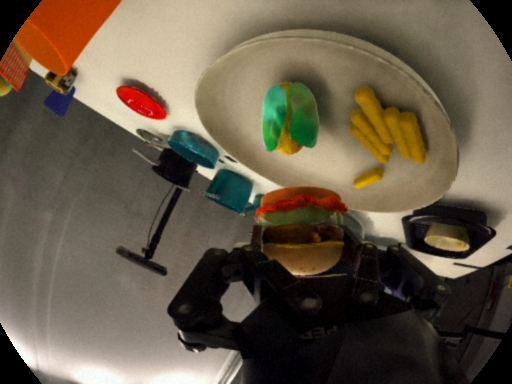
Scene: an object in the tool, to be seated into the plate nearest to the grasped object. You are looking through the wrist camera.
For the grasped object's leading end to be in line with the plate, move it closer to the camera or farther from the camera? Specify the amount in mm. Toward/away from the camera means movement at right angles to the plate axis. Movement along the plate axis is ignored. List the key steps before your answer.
Leading end at (299, 199), plate at (316, 162)
Gap along the axis ≈ 39.0 mm
Pushed straight in, it lands at (313, 160)
Its miss has a component of 0.6 px closer to the camera
Scale that way ≈ 0.46 px/mm
Offset = 0.6 / 0.46 = 1.3 mm
Answer: farther, 1.3 mm
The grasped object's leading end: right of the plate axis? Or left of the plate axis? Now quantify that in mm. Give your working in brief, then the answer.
Leading end at (299, 199), plate at (316, 162)
Gap along the axis ≈ 39.0 mm
Pushed straight in, it lands at (313, 160)
Its miss has a component of 2.8 px left
Scale that way ≈ 1.06 px/mm
Offset = 2.8 / 1.06 = 2.6 mm
Answer: left, 2.6 mm
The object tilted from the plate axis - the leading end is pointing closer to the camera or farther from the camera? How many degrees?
farther, 3 deg
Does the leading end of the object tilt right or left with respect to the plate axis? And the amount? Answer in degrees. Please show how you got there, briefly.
Leading end at (299, 199)
50 mm back along its center line: (300, 257)
If it were straight, that would be at (278, 253)
The difference has a component of 22.4 px right
At about 1.19 px/mm, that's 22.4 / 1.19 = 18.8 mm
Its rear end leans asin(18.8 / 50) = 22° that way, so its leading end points left
Answer: left, 22 deg
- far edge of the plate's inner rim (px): (303, 195)
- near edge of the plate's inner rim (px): (350, 46)
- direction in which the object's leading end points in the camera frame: [0.03, -0.95, 0.31]
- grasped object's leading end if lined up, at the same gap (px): (302, 200)
